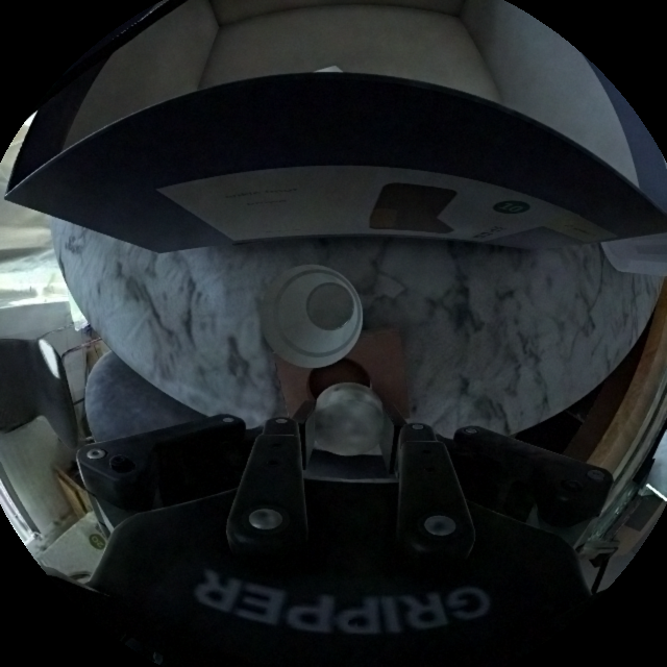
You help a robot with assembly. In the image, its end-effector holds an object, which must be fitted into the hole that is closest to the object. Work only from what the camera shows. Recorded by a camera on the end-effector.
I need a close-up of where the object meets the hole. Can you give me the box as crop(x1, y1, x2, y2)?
crop(260, 320, 410, 470)
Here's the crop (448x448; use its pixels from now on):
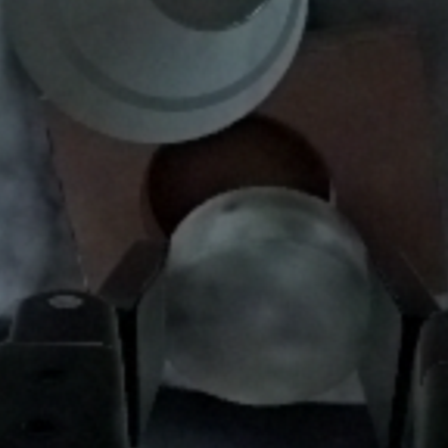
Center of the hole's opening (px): (236, 206)
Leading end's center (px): (266, 273)
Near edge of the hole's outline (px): (242, 111)
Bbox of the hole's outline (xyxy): [139, 112, 334, 292]
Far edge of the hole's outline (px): (230, 292)
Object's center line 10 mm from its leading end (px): (264, 307)
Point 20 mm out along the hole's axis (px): (231, 248)
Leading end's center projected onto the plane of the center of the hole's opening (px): (266, 247)
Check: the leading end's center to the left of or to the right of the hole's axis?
Right
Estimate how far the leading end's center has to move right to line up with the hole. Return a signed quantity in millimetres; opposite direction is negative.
-6
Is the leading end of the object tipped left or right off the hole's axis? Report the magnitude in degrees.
0.1 deg right
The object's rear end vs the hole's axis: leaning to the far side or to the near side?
Far side
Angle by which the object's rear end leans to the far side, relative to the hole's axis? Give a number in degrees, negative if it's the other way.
10.5
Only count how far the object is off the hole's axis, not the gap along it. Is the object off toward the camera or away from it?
away
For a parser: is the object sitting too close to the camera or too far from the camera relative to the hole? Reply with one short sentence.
It is too far from the camera.
